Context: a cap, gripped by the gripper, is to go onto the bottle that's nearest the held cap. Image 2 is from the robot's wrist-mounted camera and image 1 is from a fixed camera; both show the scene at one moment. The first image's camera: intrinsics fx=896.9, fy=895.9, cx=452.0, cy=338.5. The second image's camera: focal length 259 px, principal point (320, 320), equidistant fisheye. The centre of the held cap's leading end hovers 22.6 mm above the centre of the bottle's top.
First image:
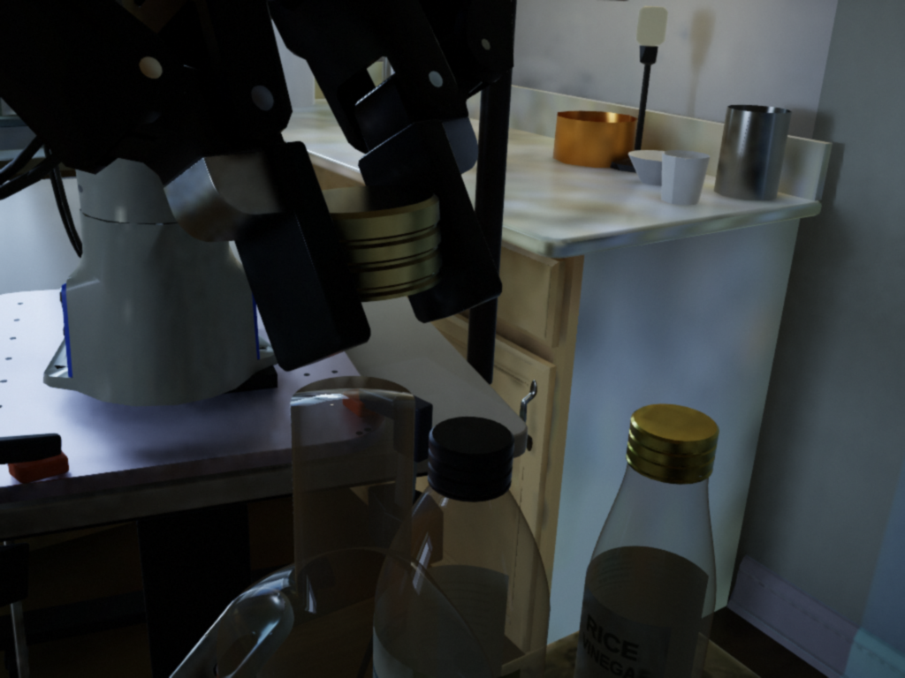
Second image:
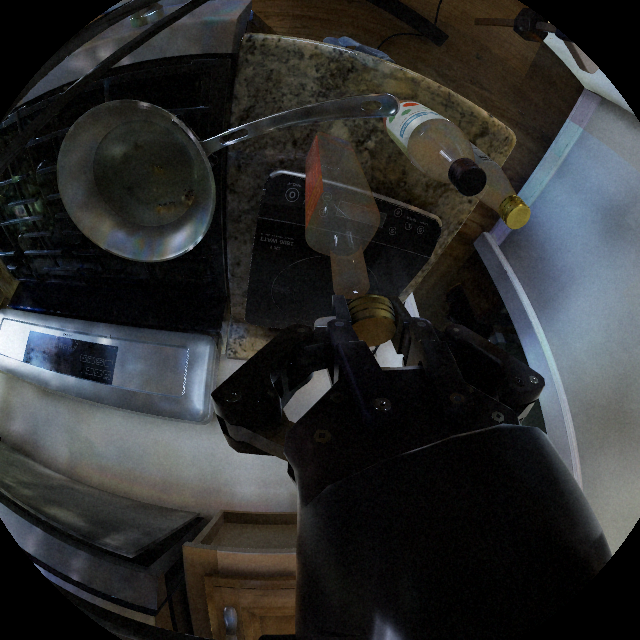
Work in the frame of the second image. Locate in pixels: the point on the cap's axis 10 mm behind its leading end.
(370, 324)
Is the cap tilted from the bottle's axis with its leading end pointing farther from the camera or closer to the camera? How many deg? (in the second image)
5.9 degrees farther
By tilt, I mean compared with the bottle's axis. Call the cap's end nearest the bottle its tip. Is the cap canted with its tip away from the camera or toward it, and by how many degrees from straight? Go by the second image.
Tip away from the camera, 5.9°
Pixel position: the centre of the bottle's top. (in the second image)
(351, 287)
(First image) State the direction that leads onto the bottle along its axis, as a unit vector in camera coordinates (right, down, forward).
[-0.04, 0.93, 0.37]
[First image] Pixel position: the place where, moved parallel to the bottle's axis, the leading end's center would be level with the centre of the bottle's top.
(364, 384)
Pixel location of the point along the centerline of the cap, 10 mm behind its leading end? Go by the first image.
(361, 231)
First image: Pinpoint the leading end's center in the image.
(365, 281)
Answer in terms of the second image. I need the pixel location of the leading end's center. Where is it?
(367, 311)
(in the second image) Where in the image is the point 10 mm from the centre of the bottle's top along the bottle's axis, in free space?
(353, 299)
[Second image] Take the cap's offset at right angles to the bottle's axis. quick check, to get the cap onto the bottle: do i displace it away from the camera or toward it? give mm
away from the camera, 2.7 mm
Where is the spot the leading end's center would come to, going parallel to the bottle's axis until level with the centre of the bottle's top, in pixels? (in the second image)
(362, 283)
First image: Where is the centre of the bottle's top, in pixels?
(353, 401)
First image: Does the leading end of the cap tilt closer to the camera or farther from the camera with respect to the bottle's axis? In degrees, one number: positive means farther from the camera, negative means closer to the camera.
-3.1
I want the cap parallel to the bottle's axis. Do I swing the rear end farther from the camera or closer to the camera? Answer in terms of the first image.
Closer
